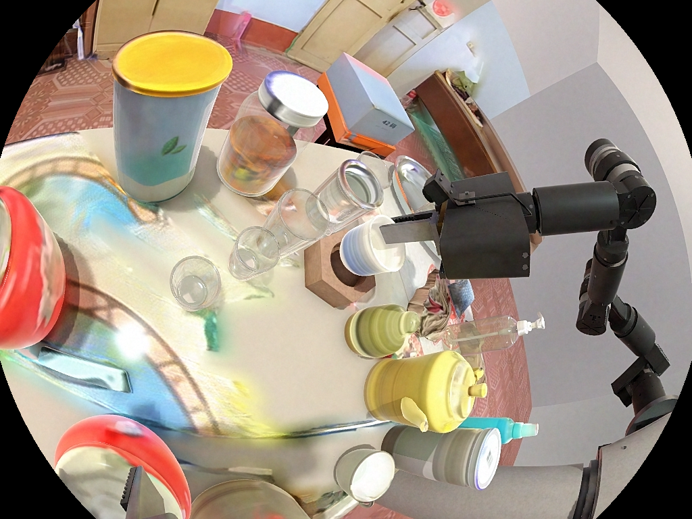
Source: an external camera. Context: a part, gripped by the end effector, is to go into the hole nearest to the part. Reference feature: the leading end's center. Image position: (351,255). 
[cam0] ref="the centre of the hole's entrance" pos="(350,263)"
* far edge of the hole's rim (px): (364,256)
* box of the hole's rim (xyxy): [330, 241, 367, 286]
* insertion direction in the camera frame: [-0.62, 0.31, 0.72]
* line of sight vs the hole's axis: 44°
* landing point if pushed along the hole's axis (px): (342,260)
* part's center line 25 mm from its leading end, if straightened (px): (365,248)
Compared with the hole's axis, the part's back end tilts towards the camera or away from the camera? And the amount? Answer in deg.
away, 1°
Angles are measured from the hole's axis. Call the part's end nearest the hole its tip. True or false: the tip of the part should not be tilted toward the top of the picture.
True
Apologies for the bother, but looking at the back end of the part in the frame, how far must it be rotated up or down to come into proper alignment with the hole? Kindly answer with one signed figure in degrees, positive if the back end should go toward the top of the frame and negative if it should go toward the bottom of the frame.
+5°
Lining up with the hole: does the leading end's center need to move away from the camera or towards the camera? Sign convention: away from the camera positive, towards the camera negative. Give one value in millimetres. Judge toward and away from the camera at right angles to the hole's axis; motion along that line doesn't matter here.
10.1
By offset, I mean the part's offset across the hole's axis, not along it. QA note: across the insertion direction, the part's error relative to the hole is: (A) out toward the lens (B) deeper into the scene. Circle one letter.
A
